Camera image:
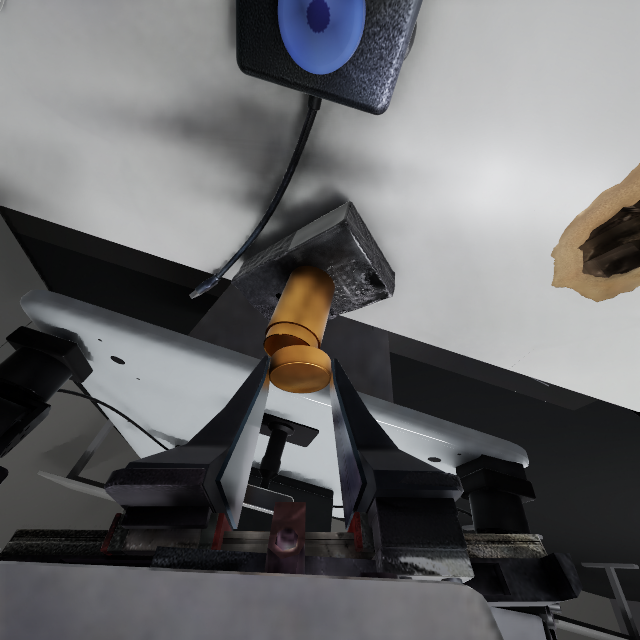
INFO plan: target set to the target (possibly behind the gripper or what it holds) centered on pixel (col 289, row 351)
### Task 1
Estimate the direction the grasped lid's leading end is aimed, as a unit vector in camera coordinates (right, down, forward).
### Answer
[0.00, -0.74, 0.67]

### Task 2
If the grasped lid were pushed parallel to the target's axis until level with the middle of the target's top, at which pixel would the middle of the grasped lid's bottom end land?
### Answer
(303, 354)

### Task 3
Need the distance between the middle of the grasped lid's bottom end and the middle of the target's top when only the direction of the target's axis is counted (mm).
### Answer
6 mm

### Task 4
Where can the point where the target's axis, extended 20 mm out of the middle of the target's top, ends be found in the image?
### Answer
(278, 381)

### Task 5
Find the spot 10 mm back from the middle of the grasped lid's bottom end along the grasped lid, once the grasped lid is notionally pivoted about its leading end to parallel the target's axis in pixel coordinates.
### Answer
(296, 378)

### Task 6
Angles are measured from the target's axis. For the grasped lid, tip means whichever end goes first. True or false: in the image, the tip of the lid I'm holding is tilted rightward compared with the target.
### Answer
False

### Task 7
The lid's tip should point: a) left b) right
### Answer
b

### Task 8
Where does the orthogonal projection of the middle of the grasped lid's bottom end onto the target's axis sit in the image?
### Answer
(286, 359)
